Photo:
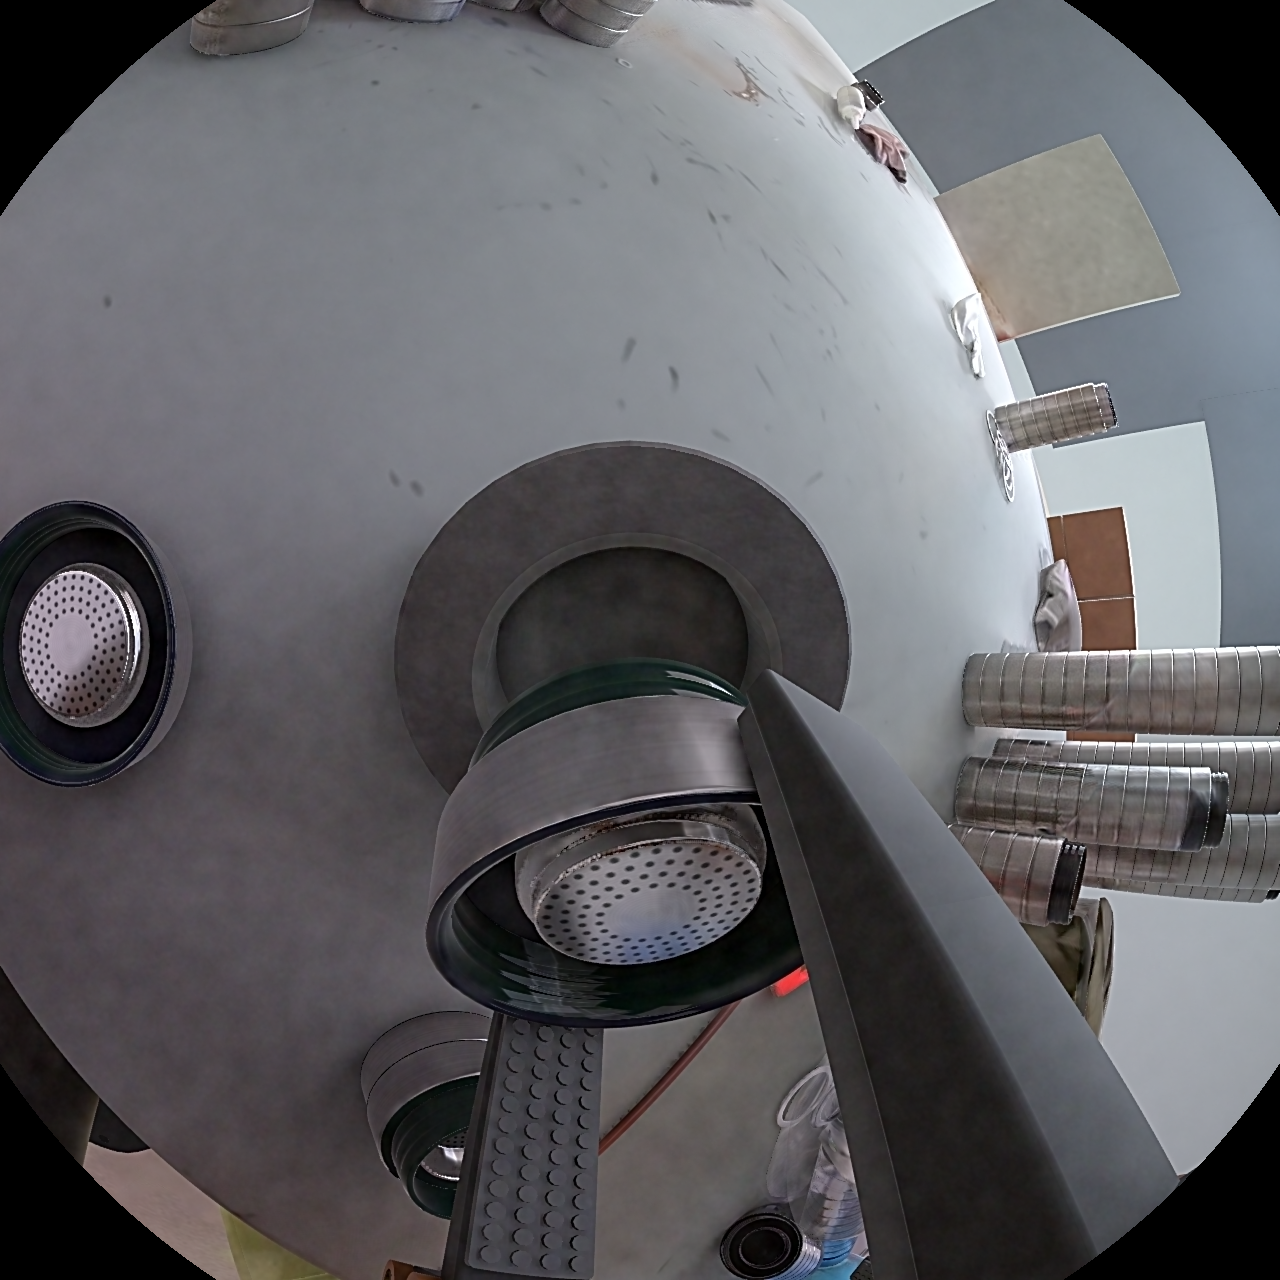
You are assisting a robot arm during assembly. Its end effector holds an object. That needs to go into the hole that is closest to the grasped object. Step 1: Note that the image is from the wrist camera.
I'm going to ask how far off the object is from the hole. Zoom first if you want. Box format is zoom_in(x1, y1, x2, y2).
zoom_in(340, 410, 1100, 1170)
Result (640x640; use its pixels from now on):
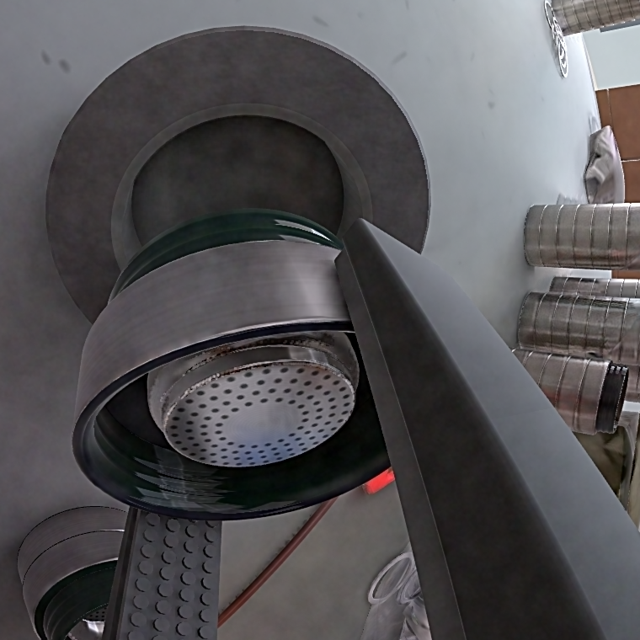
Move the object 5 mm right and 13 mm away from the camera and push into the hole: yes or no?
No. That move goes the wrong way. Swing the object's back end 3° left and 8° towards the camera, pivoting on its leading end. Move the object 5 mm right and 13 mm towards the camera. Then guide it straight in.
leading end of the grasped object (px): (238, 316)
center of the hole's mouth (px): (244, 237)
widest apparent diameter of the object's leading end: 250 px
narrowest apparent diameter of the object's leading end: 182 px
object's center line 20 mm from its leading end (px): (253, 383)
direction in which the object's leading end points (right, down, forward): [-0.17, -0.47, 0.87]
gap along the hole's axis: 15 mm
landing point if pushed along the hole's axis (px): (234, 283)
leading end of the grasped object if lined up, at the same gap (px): (250, 267)
